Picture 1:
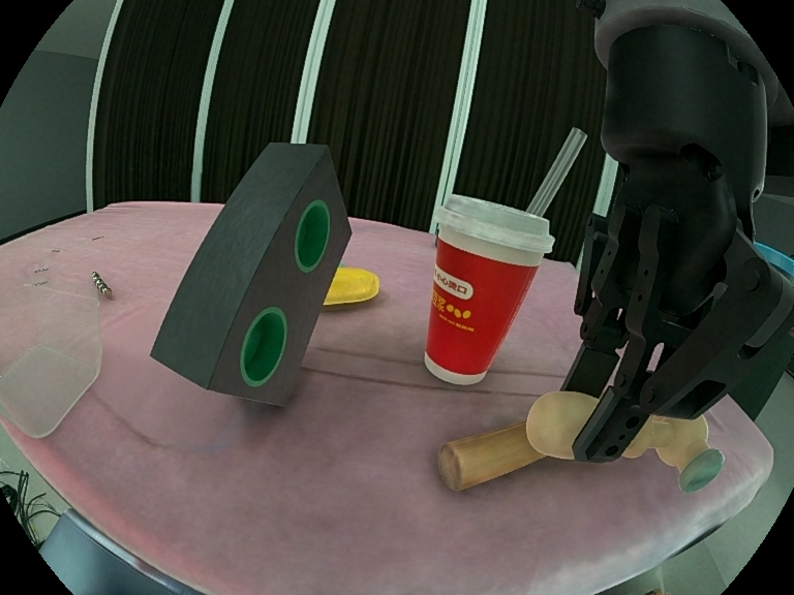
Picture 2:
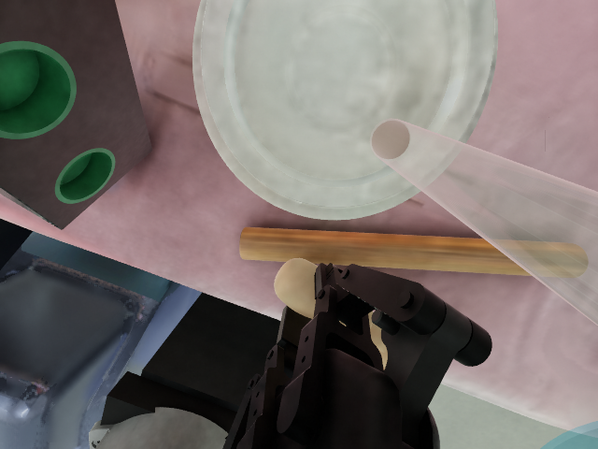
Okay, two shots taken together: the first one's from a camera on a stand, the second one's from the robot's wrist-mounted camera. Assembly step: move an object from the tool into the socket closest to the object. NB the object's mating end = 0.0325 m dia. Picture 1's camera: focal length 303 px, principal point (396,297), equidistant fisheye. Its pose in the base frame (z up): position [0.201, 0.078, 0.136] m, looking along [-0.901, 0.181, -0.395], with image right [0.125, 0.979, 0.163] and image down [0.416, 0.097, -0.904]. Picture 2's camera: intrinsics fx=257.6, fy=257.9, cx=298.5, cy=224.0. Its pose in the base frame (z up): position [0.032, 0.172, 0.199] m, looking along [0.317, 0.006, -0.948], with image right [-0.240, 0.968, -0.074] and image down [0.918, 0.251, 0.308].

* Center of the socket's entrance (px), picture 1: (265,347)
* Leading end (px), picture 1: (531,419)
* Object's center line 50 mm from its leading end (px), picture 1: (612,430)
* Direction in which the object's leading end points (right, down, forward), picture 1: [-0.96, -0.23, 0.15]
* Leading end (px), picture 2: (279,270)
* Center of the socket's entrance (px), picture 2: (88,176)
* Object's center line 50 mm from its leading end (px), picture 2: (339,309)
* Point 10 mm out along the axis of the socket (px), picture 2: (103,185)
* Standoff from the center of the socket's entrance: 128.6 mm
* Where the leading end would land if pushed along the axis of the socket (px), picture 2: (106,159)
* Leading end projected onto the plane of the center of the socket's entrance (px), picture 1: (278,351)
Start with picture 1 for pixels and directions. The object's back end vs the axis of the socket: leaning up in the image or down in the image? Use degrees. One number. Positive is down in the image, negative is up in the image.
0
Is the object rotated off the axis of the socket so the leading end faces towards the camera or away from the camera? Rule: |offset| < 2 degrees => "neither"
neither
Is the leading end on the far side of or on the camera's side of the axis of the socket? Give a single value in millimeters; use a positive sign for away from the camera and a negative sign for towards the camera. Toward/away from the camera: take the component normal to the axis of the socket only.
14.2
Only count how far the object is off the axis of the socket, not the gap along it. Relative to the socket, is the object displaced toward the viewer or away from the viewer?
Away from the viewer
